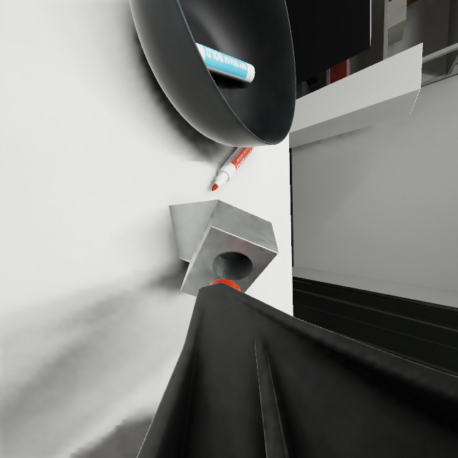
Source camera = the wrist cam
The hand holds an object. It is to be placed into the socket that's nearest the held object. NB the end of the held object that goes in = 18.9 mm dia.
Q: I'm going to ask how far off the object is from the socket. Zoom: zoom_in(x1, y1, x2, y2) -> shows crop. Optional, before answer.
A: zoom_in(180, 220, 280, 320)
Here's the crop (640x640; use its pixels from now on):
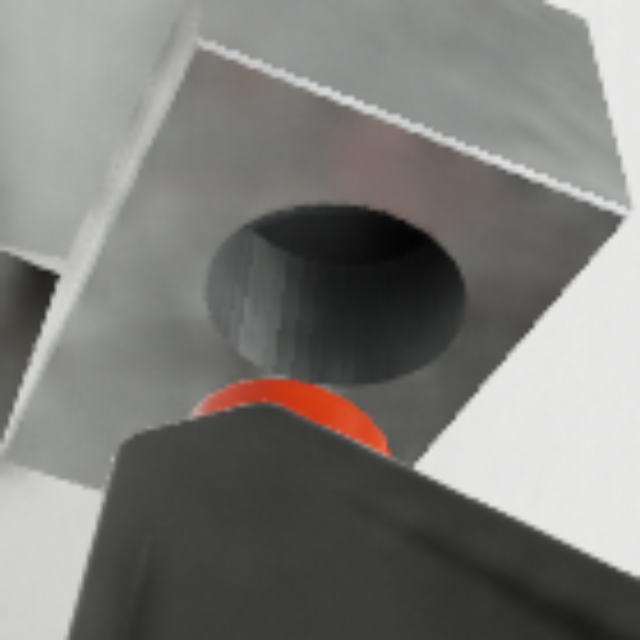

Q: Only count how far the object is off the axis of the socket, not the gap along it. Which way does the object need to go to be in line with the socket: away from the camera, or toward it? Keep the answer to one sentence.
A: It needs to go away from the camera.

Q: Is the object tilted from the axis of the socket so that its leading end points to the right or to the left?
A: Right

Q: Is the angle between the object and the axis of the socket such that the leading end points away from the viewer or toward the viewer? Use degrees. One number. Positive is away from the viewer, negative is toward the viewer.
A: +3

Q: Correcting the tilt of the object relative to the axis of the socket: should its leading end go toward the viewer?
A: Yes

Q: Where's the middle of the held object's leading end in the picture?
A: (288, 450)

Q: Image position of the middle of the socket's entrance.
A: (334, 301)

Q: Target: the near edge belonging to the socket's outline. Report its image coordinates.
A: (344, 204)

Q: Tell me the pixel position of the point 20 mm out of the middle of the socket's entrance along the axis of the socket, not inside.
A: (321, 486)

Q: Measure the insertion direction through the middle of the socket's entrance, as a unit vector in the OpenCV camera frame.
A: [0.07, -0.57, 0.82]

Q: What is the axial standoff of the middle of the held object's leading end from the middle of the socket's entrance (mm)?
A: 17.8

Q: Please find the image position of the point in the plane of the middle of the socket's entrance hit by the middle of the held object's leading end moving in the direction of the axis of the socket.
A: (305, 289)
